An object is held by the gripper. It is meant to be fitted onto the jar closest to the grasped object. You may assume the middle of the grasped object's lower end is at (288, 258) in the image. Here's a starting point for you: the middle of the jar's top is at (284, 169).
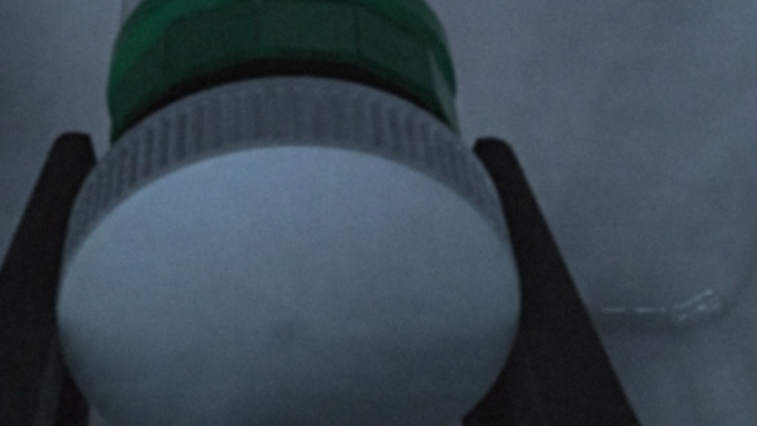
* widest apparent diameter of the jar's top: 354 px
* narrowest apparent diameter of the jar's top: 221 px
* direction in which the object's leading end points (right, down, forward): [-0.05, -0.51, 0.86]
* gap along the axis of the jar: 0.93 cm
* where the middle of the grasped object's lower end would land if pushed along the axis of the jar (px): (285, 180)
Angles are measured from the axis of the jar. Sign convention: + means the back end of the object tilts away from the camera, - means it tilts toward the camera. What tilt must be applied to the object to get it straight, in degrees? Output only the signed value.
+13
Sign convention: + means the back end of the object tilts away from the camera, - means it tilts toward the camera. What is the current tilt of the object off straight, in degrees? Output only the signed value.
-13
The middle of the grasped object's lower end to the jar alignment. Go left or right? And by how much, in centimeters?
0.00 cm
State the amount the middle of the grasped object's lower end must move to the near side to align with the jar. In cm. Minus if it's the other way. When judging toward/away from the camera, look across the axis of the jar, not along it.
0.17
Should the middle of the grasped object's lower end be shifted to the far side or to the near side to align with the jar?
near side
